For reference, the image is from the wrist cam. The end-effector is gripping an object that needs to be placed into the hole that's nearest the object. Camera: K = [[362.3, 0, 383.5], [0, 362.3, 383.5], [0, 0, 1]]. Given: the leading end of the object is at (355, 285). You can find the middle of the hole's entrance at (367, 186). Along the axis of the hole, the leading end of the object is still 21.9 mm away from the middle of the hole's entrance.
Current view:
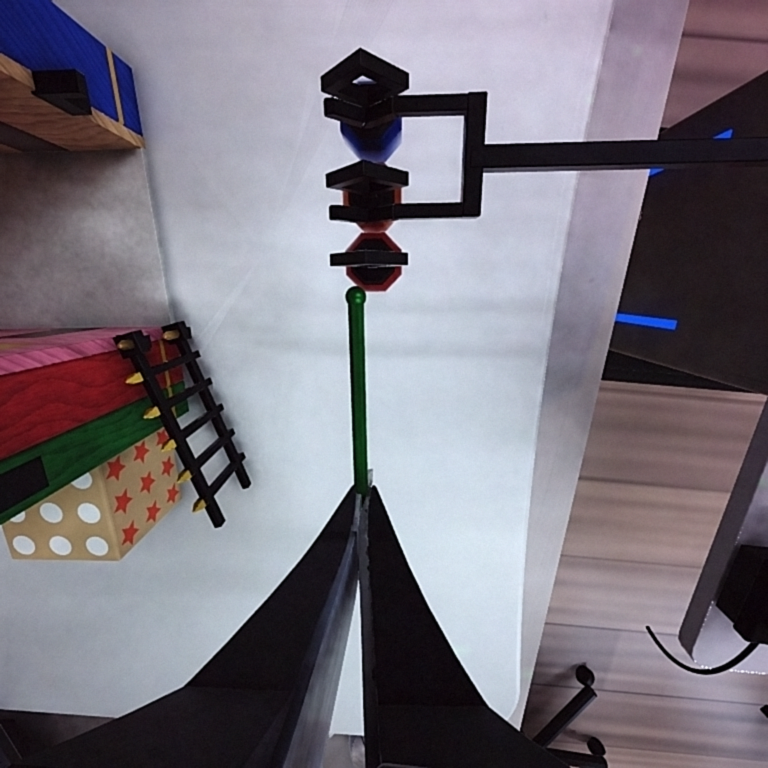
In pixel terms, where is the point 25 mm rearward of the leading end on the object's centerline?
(358, 381)

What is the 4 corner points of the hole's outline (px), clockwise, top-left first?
(341, 187), (365, 180), (393, 186), (369, 192)

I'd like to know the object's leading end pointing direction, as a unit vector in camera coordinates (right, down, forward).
[-0.01, -0.96, -0.28]

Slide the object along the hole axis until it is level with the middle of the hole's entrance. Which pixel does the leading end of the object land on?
(352, 188)

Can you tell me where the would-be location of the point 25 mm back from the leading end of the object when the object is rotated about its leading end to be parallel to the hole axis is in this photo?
(358, 381)

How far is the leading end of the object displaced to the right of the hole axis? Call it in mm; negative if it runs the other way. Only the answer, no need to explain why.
-3.5

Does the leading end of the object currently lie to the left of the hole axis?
Yes

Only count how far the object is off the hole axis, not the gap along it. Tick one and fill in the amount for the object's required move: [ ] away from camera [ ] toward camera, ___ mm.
Toward camera, 2.0 mm

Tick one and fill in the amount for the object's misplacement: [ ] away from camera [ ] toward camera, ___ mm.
Away from camera, 2.0 mm

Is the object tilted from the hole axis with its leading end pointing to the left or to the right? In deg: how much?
0 degrees

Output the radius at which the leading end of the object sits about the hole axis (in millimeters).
4.0 mm
